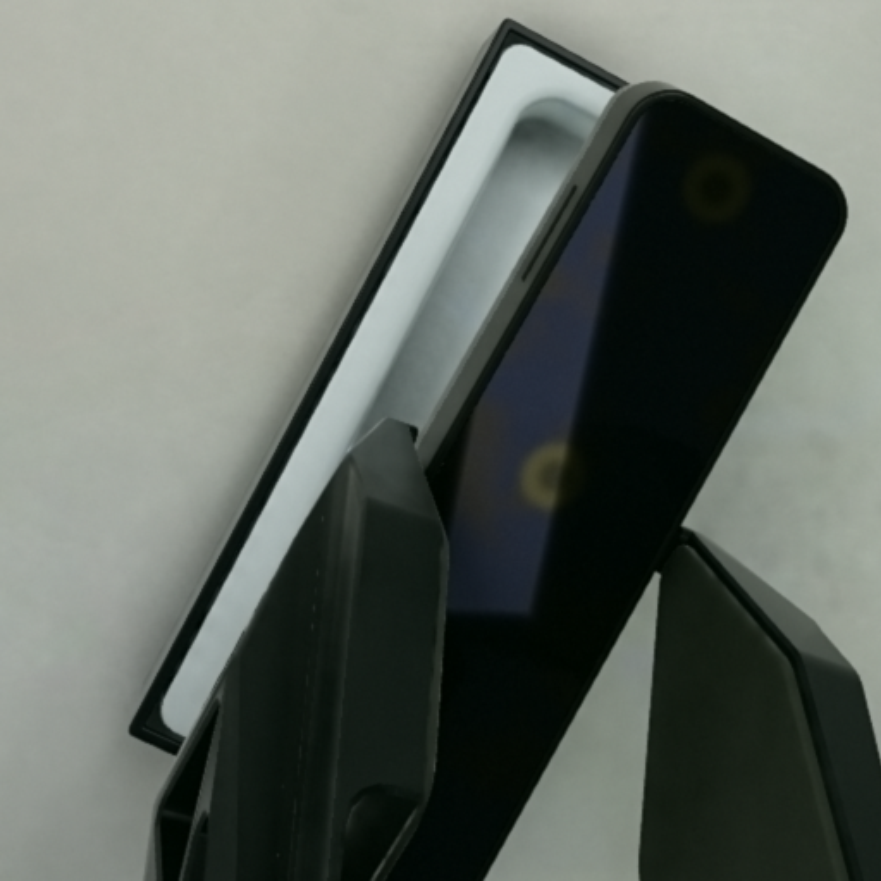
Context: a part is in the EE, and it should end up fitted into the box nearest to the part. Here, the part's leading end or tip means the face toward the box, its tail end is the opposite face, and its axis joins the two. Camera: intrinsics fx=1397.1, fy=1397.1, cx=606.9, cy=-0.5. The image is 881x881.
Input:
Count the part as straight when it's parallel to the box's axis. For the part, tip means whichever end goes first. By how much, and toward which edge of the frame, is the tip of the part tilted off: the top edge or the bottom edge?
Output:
15° toward the top edge
